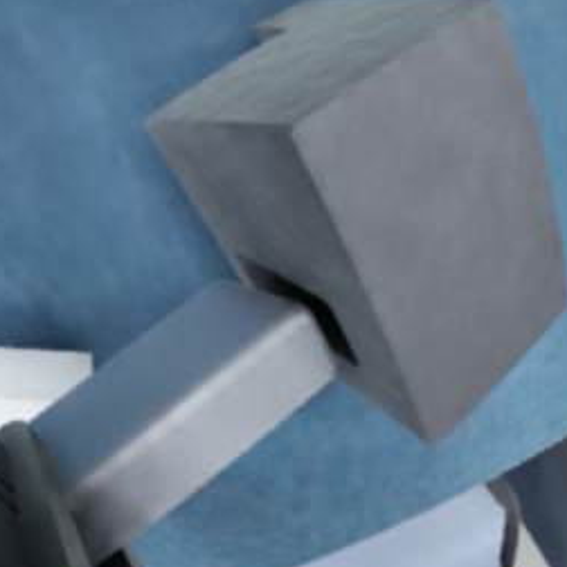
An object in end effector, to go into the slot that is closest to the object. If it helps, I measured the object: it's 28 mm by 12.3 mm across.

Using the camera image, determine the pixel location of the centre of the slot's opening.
[291, 304]
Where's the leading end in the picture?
[278, 316]
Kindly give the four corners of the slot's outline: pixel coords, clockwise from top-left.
[232, 249], [328, 302], [362, 370], [266, 305]
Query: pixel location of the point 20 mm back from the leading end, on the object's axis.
[173, 398]
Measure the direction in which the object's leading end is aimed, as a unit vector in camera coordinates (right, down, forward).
[0.78, -0.59, 0.20]
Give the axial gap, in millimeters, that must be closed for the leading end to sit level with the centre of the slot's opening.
3 mm
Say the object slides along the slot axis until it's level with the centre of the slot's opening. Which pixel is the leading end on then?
[292, 304]
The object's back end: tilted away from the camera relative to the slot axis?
No
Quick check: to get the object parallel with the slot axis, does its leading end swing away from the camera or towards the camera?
Towards
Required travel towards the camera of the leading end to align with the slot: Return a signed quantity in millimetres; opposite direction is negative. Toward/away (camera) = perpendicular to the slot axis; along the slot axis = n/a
0
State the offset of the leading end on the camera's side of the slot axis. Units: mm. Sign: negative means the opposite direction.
0
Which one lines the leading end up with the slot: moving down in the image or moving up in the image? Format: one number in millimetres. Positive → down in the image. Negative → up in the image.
0
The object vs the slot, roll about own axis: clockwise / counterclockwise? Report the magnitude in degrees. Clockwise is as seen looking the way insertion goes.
7 degrees counterclockwise
